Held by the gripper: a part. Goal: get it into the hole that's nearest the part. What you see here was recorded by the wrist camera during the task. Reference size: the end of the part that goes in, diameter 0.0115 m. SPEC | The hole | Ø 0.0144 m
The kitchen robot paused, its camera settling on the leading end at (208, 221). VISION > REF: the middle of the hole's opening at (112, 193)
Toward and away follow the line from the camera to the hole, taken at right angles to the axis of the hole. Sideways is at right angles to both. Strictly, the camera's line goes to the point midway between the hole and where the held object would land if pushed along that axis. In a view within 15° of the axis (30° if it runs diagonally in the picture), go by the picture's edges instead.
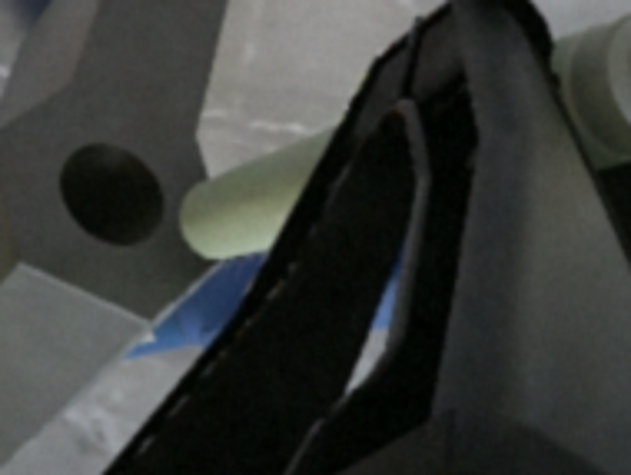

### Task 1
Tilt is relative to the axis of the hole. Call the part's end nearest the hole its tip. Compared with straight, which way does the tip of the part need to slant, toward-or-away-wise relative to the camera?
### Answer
Toward the camera
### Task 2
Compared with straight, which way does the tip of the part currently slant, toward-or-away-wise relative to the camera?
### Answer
Away from the camera
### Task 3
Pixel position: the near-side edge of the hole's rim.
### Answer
(80, 226)
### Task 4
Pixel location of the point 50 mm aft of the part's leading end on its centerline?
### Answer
(441, 147)
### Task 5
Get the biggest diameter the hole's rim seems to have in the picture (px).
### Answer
114 px
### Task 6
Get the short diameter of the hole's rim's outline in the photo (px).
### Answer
89 px
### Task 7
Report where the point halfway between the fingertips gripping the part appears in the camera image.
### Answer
(493, 96)
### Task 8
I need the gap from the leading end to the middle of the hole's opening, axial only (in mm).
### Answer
5 mm
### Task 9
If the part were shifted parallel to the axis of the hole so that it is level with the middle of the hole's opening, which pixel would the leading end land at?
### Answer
(190, 240)
